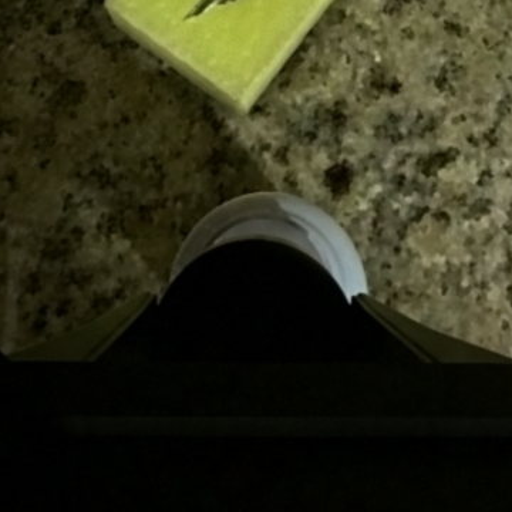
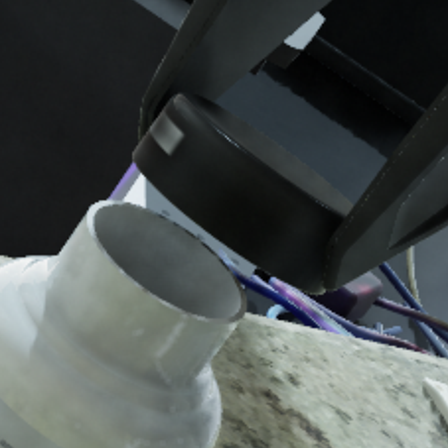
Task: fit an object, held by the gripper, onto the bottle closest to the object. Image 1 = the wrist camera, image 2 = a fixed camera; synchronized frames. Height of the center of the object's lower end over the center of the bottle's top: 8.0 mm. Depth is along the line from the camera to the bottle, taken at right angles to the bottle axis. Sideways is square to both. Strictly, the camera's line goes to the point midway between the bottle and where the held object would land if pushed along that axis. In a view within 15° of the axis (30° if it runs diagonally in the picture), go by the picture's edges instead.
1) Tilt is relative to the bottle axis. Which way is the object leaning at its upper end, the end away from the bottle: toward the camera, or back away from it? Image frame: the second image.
Back away from it
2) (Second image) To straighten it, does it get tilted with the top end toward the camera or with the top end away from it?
Top toward
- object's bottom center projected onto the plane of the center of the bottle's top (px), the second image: [201, 259]
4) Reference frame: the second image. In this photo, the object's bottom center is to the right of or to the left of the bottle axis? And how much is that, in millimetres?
5 mm right
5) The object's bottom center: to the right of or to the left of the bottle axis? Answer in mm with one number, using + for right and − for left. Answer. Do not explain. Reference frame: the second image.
5
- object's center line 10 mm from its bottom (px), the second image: [261, 177]
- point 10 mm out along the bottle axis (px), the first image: [259, 284]
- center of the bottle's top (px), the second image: [167, 260]
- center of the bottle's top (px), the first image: [262, 287]
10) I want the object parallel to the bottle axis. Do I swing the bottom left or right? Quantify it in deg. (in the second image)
1° right
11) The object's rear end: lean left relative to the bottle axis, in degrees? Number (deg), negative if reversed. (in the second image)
-1
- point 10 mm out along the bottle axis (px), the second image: [199, 215]
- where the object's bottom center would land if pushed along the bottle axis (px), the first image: [256, 337]
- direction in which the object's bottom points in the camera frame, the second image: [-0.57, 0.79, 0.23]
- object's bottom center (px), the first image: [254, 336]
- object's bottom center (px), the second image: [226, 224]
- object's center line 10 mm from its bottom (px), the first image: [254, 348]
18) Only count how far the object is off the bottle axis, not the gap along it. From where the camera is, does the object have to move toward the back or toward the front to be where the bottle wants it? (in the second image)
front
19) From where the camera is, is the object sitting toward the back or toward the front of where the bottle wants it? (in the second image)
back
